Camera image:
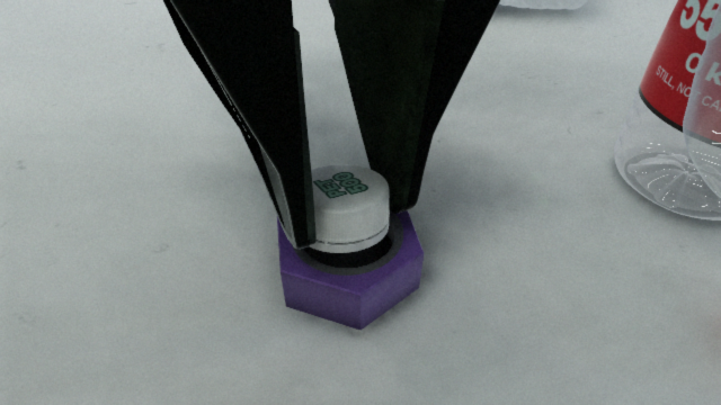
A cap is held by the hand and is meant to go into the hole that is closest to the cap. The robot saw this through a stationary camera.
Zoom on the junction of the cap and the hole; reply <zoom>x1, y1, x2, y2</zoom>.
<zoom>250, 170, 430, 350</zoom>
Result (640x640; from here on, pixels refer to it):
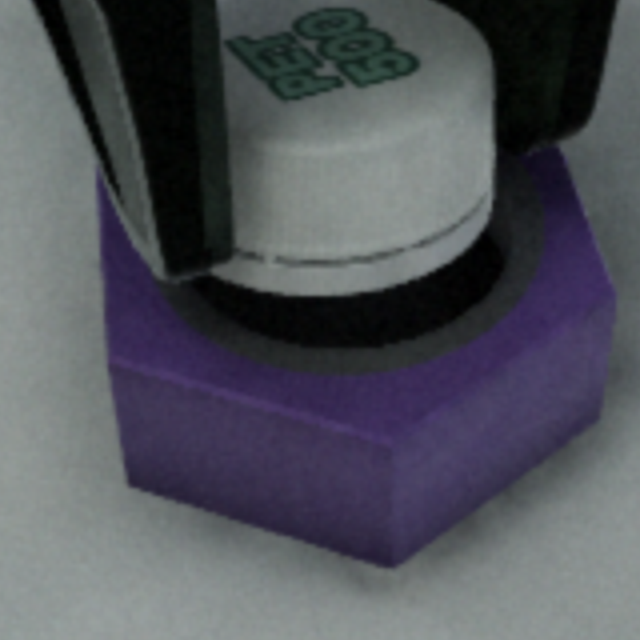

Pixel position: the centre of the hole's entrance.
[344, 219]

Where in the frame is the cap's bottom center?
[324, 195]

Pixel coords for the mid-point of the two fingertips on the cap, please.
[296, 117]

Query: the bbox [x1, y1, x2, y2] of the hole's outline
[174, 108, 514, 348]

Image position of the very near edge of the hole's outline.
[348, 349]

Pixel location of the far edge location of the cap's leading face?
[323, 109]

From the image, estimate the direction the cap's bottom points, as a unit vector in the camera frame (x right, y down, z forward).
[0.01, 0.86, 0.51]

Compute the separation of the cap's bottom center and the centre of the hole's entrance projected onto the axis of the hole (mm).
3.8 mm

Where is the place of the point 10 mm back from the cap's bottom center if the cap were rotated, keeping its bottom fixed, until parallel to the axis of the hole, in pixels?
[322, 111]

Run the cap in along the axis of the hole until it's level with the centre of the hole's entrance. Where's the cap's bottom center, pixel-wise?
[325, 224]

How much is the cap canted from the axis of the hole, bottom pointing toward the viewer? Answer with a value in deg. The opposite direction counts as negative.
10

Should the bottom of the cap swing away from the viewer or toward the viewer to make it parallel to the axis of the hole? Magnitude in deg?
away, 10 deg

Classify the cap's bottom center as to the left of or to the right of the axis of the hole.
left

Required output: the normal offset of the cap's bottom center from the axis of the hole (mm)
1.9 mm
